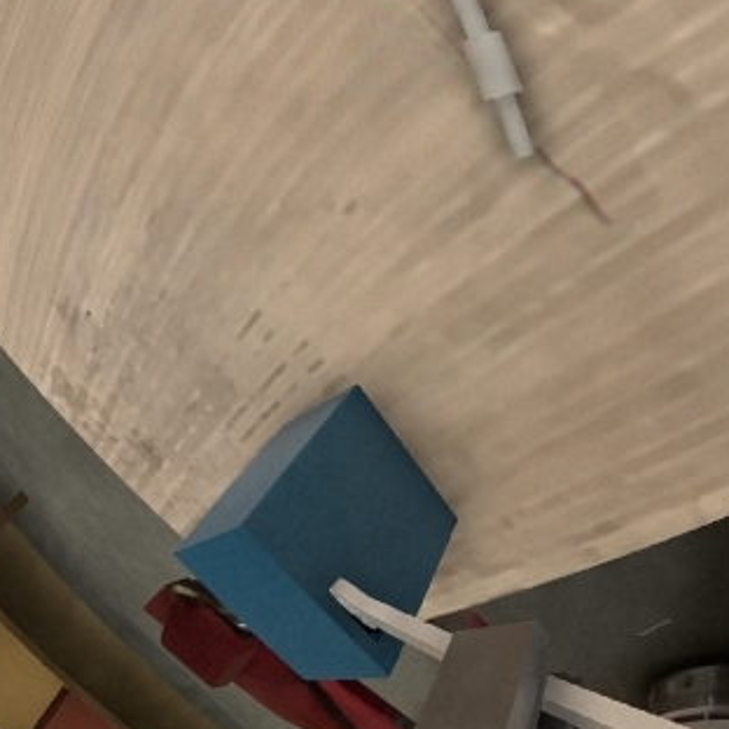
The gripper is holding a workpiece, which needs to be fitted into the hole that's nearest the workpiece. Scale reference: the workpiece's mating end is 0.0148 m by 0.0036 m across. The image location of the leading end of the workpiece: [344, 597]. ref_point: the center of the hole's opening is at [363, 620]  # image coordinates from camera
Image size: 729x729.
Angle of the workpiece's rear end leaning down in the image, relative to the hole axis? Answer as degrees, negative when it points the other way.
18

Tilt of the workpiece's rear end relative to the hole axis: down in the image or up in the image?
down

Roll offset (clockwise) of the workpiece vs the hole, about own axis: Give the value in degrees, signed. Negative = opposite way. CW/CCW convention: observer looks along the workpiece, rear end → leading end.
-2
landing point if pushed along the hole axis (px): [334, 599]
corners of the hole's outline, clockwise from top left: [349, 595], [383, 631], [377, 643], [342, 608]
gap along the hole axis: 3.8 mm

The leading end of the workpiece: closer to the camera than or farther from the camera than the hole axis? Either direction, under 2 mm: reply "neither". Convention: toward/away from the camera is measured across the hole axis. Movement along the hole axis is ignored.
closer

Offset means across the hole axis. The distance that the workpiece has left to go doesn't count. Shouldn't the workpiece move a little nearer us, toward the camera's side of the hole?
No

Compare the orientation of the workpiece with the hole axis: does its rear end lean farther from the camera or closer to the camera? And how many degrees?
closer, 19°
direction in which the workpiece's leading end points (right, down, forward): [-0.55, -0.05, 0.84]
